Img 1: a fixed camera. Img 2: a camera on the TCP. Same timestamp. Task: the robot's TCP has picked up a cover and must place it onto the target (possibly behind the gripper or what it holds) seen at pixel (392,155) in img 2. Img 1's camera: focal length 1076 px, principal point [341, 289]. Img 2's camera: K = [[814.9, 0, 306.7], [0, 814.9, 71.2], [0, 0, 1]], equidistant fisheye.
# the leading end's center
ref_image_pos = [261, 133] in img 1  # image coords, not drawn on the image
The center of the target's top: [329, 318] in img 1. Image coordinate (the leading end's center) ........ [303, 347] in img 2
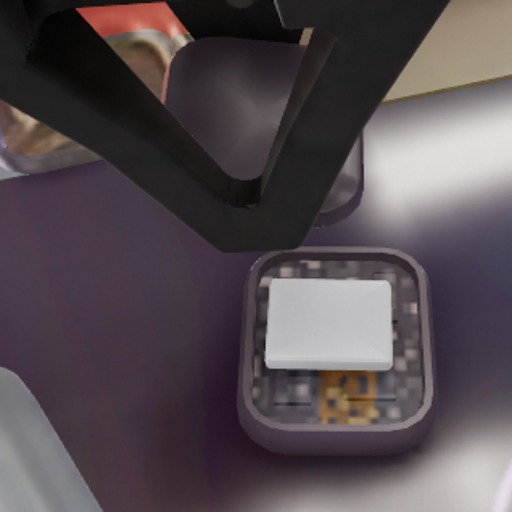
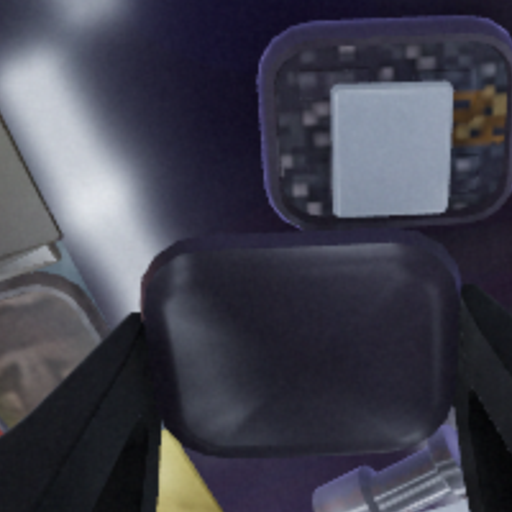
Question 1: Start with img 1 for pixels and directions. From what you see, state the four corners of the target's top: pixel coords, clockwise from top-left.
[269, 275], [391, 277], [393, 363], [263, 361]
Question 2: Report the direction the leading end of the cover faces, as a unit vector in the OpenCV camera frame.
[-0.13, 0.59, 0.80]
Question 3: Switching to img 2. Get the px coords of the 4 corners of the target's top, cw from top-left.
[330, 88], [456, 85], [449, 215], [332, 220]
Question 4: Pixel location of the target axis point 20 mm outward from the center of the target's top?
[408, 214]
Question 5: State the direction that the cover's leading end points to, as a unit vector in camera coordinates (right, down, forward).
[-0.02, -0.23, 0.97]
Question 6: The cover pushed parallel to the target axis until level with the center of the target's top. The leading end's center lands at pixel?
[300, 224]
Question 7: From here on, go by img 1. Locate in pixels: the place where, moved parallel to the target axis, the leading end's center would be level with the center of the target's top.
[267, 252]
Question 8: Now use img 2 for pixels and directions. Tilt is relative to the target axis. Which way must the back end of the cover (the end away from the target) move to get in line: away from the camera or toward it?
Away from the camera
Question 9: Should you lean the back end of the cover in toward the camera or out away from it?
away
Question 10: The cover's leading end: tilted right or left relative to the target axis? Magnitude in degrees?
Left, 1°
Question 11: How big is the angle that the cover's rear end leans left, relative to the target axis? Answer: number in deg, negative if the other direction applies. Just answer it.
-1
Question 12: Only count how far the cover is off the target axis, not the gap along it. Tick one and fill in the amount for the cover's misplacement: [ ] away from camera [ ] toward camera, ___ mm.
Away from camera, 10.9 mm
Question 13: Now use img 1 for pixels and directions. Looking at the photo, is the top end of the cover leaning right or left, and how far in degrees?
Right, 6°
